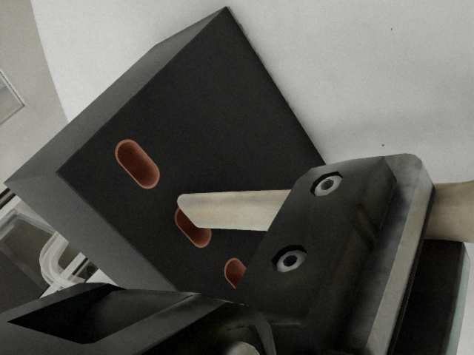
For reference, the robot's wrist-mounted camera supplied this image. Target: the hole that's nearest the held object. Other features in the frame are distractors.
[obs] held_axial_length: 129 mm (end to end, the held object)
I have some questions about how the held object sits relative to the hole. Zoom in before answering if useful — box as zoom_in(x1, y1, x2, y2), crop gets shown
zoom_in(120, 100, 310, 290)
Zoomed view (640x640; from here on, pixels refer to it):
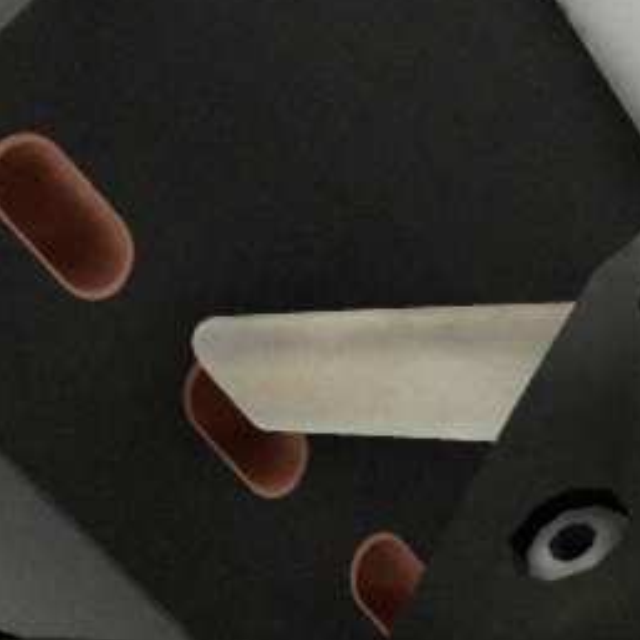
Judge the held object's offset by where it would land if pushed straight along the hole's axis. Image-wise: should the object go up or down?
Down
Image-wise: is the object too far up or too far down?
Too far up
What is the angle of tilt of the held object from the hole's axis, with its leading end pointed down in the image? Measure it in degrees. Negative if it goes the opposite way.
-1
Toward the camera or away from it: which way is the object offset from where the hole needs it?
Toward
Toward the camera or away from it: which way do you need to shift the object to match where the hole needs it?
Away
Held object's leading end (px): (236, 374)
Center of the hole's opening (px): (248, 424)
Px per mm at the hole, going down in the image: 10.5
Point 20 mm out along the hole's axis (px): (388, 428)
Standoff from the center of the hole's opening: 5.0 mm
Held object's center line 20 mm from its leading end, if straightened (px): (382, 371)
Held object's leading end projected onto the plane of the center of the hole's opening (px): (204, 374)
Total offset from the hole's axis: 7.0 mm
